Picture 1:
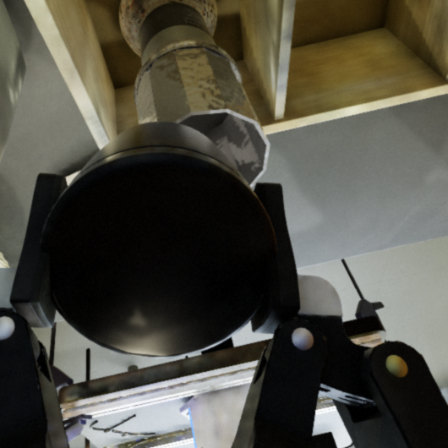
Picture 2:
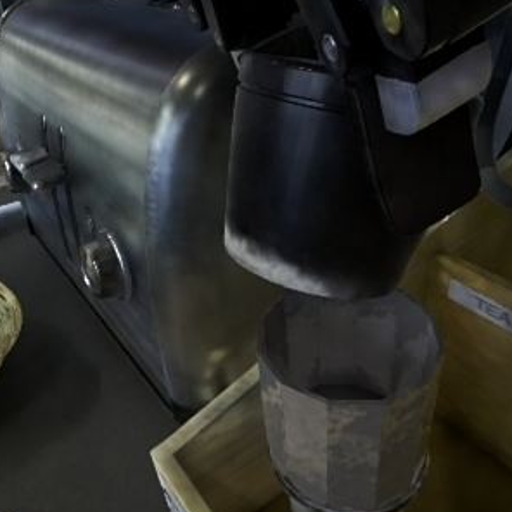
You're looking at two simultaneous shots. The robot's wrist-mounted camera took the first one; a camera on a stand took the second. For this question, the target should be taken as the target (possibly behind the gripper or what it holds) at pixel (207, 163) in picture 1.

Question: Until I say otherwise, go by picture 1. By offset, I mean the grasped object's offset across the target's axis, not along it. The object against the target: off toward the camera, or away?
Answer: toward the camera

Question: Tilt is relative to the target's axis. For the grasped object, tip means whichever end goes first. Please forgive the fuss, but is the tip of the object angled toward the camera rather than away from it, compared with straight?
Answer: No

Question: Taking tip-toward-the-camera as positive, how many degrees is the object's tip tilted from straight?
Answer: -23 degrees

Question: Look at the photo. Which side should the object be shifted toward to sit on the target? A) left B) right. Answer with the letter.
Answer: B

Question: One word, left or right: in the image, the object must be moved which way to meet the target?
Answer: right

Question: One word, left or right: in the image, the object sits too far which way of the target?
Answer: left
